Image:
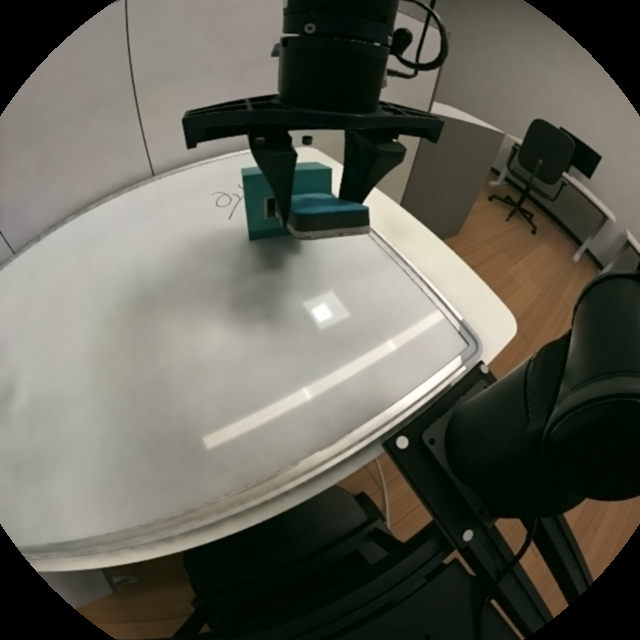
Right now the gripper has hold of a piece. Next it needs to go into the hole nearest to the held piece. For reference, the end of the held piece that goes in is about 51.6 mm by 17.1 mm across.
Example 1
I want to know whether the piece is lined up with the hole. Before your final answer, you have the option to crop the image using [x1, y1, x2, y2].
[250, 180, 390, 320]
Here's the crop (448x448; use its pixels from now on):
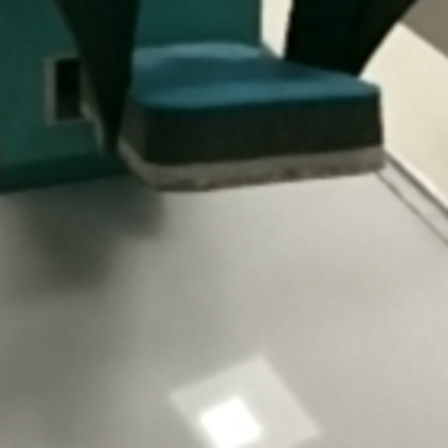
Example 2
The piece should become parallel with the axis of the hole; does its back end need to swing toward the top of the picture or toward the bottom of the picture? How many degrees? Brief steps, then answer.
Leading end at [156, 74]
50 mm back along its center line: [200, 96]
If it were straight, that would be at [201, 125]
The difference has a component of 28.9 px toward the top of the picture
At about 3.62 px/mm, that's 28.9 / 3.62 = 8.0 mm
Its back end leans asin(8.0 / 50) = 9° that way, so its leading end points toward the bottom of the picture
Final answer: 9° down
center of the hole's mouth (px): [139, 80]
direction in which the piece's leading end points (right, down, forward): [-0.29, -0.51, 0.81]
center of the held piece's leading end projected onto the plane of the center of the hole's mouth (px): [154, 72]
